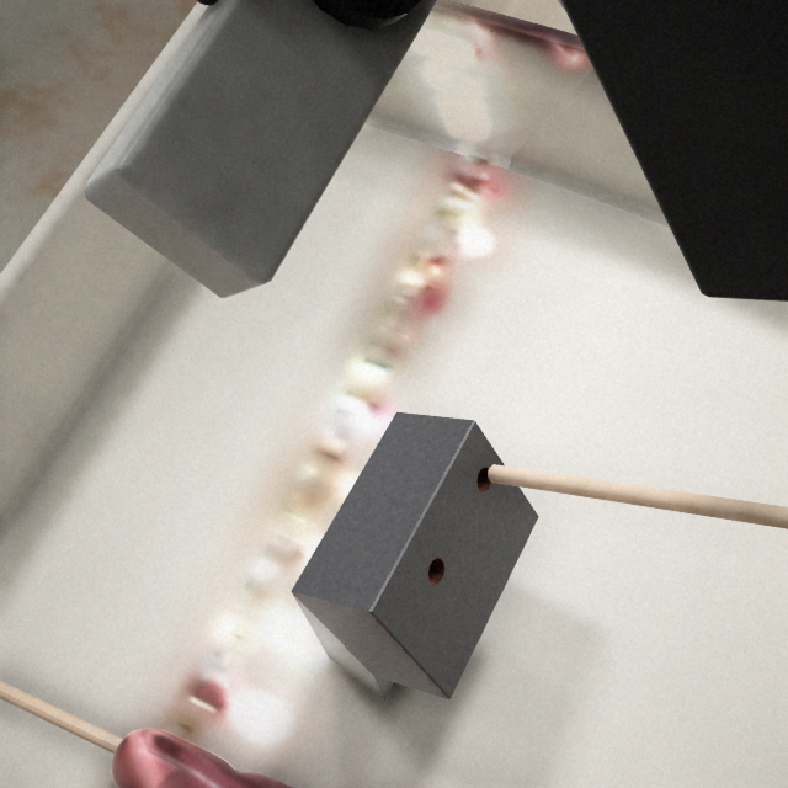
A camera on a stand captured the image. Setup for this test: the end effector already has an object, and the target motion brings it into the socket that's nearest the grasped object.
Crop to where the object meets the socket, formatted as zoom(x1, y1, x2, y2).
zoom(460, 420, 590, 550)
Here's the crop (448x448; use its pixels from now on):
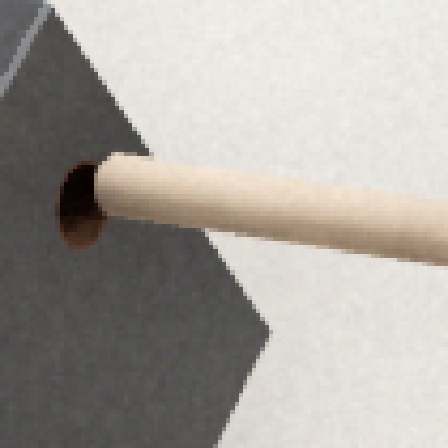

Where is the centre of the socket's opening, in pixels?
x=83, y=204

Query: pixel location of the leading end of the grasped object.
x=108, y=183

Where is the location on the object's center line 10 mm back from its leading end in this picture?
x=237, y=203

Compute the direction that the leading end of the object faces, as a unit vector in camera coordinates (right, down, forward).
[-0.76, -0.08, 0.64]

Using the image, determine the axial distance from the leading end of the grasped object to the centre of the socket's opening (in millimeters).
2.8

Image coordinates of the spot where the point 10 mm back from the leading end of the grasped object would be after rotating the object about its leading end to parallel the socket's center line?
x=236, y=201

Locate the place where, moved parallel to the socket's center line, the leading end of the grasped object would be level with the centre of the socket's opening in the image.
x=73, y=178

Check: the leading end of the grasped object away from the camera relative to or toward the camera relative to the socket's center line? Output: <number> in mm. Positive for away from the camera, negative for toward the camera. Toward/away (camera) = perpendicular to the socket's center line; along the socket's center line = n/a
-1.5

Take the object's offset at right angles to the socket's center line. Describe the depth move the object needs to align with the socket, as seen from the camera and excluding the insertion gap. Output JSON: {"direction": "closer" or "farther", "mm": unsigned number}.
{"direction": "farther", "mm": 1.5}

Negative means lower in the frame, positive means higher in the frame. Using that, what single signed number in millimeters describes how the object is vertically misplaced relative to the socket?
+1.6 mm

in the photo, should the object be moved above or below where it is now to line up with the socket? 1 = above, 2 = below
2
